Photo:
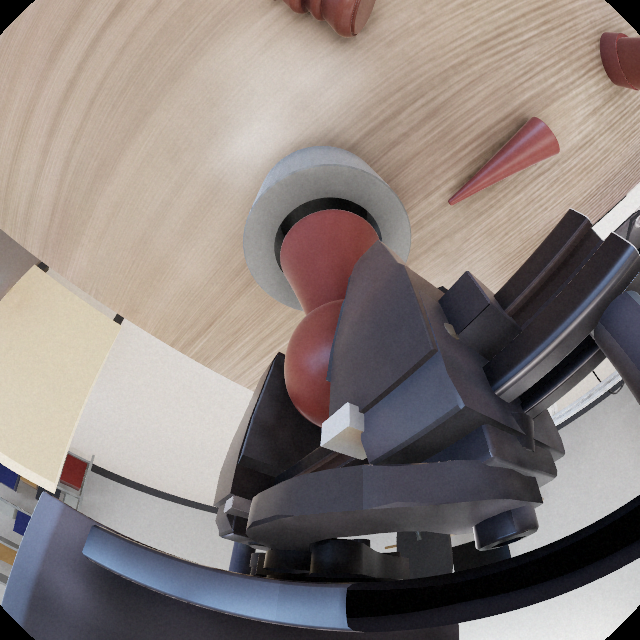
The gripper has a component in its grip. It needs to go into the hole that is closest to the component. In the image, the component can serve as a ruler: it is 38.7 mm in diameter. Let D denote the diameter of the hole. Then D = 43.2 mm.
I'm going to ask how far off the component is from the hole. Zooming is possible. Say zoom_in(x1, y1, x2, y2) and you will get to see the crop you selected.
zoom_in(200, 170, 380, 350)
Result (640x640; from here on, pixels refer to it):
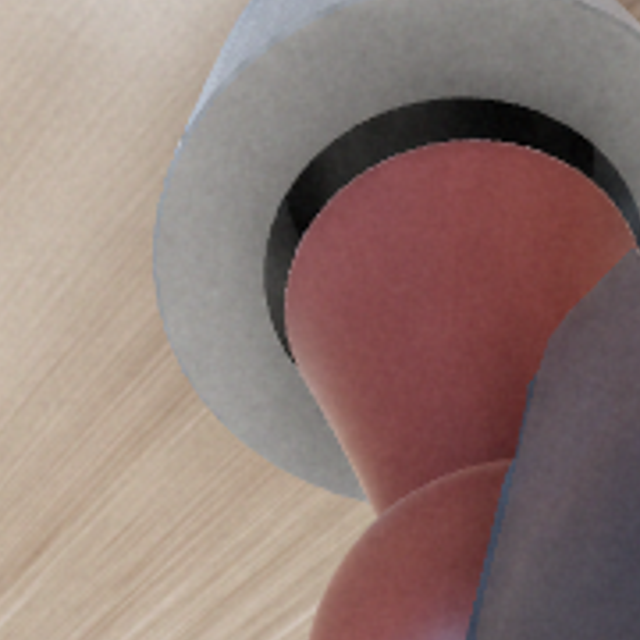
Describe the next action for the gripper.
It's lined up and straight, so guide it straight in.
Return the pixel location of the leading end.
[465, 300]
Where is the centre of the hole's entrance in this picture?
[458, 281]
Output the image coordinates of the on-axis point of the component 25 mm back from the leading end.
[494, 437]
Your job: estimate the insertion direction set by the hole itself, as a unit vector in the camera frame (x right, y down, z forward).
[-0.05, -0.66, 0.75]
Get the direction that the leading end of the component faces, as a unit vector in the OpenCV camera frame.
[-0.08, -0.67, 0.74]
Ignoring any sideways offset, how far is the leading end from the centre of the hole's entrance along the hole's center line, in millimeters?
4.1 mm
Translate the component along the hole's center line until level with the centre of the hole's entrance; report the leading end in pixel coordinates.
[462, 282]
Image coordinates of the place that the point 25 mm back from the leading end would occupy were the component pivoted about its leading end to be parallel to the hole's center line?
[489, 435]
